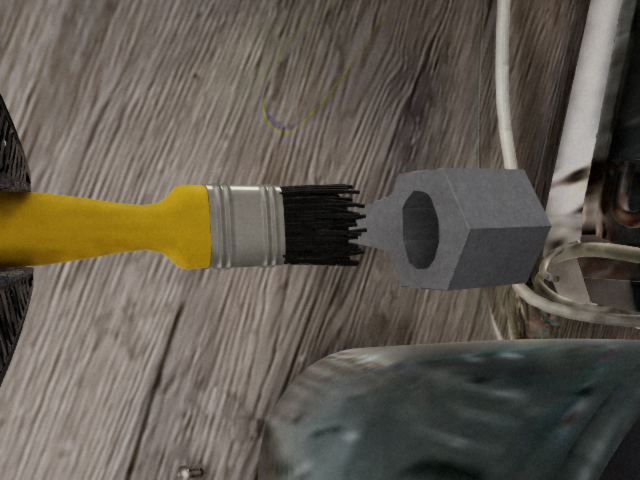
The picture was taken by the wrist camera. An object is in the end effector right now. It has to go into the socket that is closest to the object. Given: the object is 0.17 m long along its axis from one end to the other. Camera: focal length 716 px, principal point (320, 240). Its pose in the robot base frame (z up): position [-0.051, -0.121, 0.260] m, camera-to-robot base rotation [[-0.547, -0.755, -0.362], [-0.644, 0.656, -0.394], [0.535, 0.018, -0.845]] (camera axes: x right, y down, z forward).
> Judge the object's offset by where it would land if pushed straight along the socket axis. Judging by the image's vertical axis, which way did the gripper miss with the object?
Up
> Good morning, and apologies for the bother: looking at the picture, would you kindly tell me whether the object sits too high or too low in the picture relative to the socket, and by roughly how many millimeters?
Too high, by 2.7 mm
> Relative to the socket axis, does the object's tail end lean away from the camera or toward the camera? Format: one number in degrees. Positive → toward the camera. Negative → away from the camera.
2
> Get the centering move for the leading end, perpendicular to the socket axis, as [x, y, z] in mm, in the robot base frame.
[-2.1, 1.7, 0.4]
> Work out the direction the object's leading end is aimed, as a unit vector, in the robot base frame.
[-0.64, -0.77, -0.03]
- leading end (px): (353, 224)
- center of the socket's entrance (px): (420, 229)
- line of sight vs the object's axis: 53 deg
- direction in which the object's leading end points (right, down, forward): [0.83, -0.02, 0.56]
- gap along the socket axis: 30.2 mm
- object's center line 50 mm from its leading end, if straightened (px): (223, 228)
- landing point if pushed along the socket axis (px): (419, 222)
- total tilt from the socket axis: 2 deg
